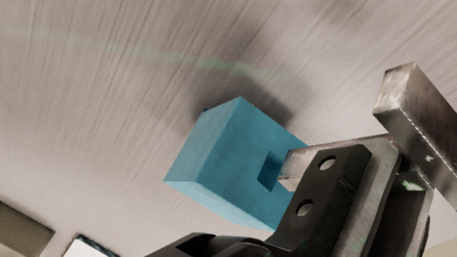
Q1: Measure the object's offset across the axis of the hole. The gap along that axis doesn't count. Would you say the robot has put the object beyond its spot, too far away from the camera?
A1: No

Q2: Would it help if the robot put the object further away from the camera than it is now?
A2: Yes

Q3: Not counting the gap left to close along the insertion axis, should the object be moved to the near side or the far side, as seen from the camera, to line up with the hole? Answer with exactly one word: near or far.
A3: far

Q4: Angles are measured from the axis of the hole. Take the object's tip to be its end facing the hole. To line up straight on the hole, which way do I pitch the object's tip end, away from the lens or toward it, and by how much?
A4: Away from the lens, 4°

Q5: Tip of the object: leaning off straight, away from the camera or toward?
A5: Toward
